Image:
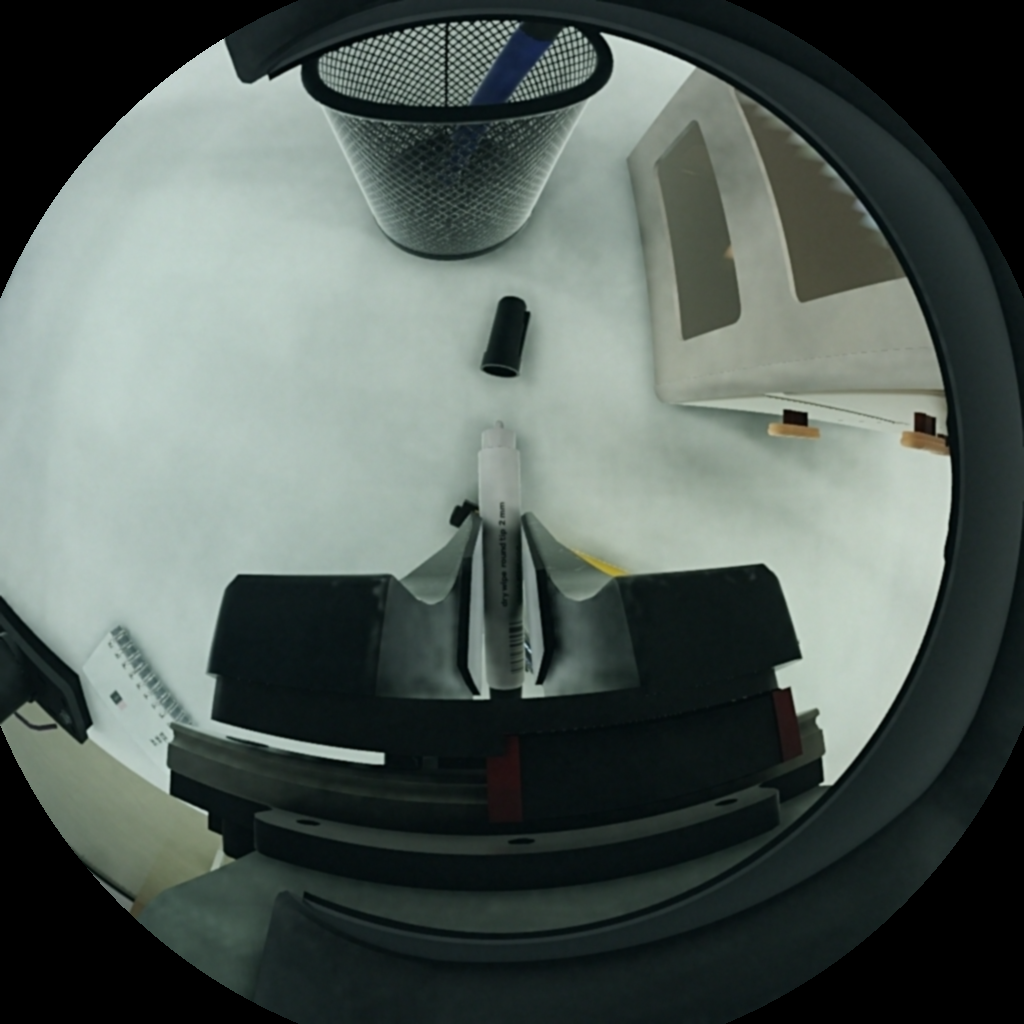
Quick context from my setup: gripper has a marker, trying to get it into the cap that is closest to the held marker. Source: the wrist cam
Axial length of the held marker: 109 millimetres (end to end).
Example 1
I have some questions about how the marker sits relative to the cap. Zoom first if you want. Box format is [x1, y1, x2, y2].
[390, 330, 590, 530]
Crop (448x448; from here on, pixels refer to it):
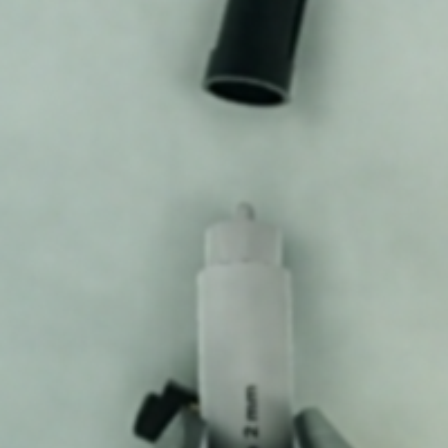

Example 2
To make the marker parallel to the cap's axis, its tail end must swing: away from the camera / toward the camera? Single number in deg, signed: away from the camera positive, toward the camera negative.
10

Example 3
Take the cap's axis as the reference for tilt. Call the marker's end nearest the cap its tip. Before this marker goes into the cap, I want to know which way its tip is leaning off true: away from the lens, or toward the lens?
Away from the lens

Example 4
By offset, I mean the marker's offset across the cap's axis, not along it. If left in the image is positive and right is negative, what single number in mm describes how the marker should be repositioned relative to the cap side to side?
+3.1 mm

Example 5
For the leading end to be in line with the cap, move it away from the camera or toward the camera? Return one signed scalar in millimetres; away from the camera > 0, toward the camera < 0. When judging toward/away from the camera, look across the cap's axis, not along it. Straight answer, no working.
1.7

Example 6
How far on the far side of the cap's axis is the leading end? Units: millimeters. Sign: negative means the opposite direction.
-1.7

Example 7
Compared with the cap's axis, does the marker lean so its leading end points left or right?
Left
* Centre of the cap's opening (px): (245, 93)
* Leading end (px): (244, 202)
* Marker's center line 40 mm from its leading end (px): (249, 431)
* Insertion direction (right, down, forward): [0.16, -0.99, -0.05]
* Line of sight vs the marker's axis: 70°
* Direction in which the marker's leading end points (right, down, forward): [-0.03, -0.99, 0.11]
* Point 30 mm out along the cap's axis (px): (217, 253)

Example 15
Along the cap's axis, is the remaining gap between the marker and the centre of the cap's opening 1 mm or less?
No
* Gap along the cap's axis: 20.6 mm
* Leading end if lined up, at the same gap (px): (226, 201)
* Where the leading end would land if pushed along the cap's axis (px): (263, 93)
